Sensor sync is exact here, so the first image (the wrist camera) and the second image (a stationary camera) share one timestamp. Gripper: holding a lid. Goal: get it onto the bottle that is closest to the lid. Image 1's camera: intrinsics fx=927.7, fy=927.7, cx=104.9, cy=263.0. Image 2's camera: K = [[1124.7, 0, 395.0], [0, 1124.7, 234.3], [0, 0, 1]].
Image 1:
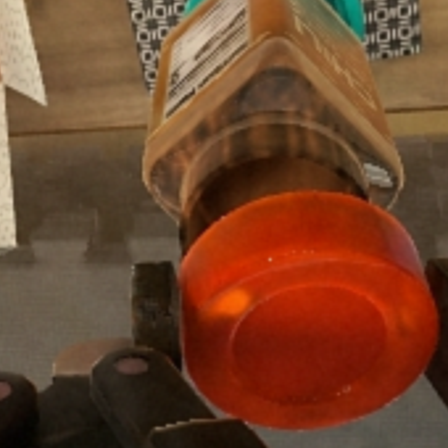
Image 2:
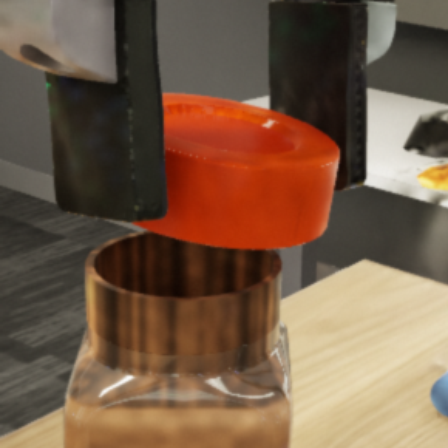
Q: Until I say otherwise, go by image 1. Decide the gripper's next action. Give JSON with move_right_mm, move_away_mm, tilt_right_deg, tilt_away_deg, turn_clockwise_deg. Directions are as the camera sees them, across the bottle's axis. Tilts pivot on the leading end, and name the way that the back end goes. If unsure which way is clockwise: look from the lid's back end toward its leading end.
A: {"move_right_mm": -3.0, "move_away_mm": -4.2, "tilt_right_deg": -5, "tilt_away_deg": -7, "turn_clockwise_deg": 0}
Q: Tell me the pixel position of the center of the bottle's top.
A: (275, 236)
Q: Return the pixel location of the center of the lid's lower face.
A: (296, 289)
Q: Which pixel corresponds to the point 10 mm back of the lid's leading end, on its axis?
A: (305, 327)
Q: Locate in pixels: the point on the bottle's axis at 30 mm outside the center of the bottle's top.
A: (282, 331)
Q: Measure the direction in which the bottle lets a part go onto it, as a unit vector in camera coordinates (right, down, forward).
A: [0.11, -0.55, 0.83]
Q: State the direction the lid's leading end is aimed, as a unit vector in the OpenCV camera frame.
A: [0.00, -0.64, 0.77]
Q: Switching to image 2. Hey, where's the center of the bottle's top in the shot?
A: (184, 261)
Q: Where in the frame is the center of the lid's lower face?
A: (211, 203)
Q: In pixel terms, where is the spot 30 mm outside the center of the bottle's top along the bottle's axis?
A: (184, 111)
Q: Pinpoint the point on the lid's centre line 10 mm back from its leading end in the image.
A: (220, 153)
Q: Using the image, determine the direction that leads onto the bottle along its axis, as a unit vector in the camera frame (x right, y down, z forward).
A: [-0.07, 0.93, 0.35]
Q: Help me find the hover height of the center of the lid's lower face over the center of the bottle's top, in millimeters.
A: 12.2
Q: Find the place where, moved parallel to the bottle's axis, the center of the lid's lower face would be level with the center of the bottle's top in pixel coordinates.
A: (211, 262)
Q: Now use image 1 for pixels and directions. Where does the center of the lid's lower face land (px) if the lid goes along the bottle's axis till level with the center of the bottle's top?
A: (292, 253)
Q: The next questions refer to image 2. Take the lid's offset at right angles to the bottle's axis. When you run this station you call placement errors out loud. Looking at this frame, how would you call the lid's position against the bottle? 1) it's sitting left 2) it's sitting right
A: 2
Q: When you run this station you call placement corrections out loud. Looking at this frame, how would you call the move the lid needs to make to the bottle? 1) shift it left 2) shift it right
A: 1
